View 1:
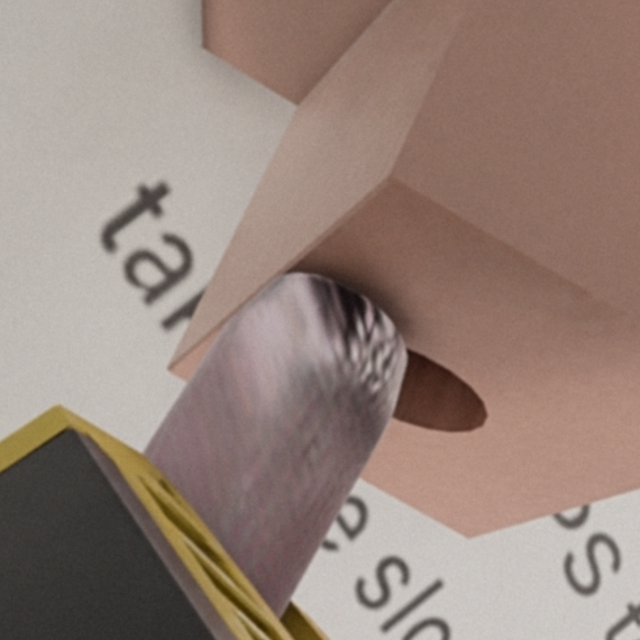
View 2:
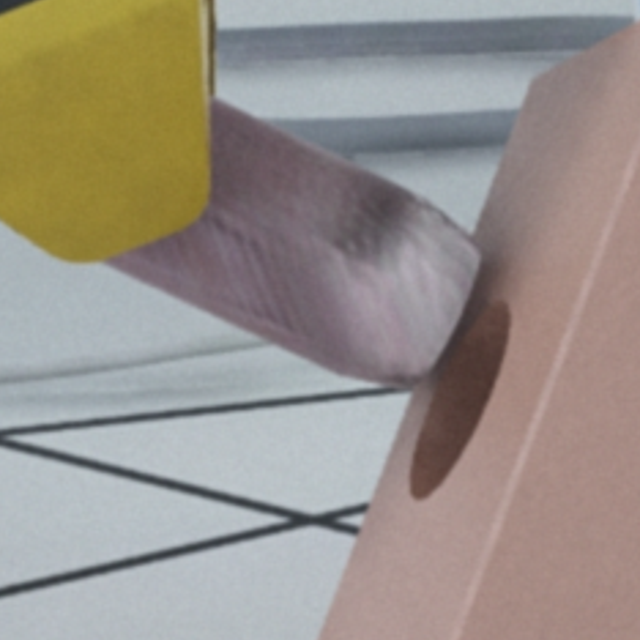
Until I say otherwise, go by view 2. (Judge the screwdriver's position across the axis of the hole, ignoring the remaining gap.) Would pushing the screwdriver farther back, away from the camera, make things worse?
Yes
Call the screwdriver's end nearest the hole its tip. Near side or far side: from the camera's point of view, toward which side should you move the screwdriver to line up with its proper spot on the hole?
Near side
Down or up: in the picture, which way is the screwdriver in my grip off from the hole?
up
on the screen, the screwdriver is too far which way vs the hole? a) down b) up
b
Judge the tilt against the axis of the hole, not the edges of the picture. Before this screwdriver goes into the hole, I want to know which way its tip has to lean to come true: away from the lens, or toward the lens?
Away from the lens
